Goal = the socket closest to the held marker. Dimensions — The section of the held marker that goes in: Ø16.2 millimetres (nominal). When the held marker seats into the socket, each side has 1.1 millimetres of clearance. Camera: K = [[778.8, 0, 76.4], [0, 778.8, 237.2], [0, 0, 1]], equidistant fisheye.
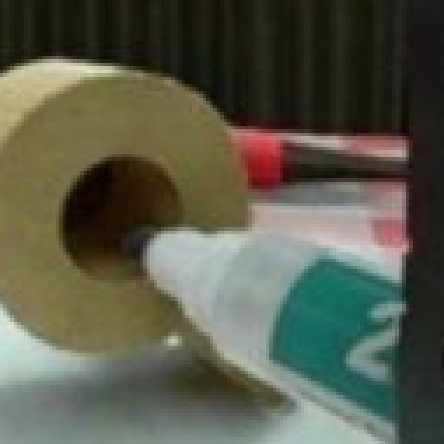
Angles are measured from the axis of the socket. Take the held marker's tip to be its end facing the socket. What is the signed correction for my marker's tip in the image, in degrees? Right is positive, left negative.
14°

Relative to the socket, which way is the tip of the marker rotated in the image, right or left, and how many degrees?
Left, 14 degrees

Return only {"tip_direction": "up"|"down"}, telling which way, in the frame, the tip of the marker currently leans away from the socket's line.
{"tip_direction": "up"}

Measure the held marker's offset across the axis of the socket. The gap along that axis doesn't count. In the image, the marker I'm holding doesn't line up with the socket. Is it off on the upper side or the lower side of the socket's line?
lower
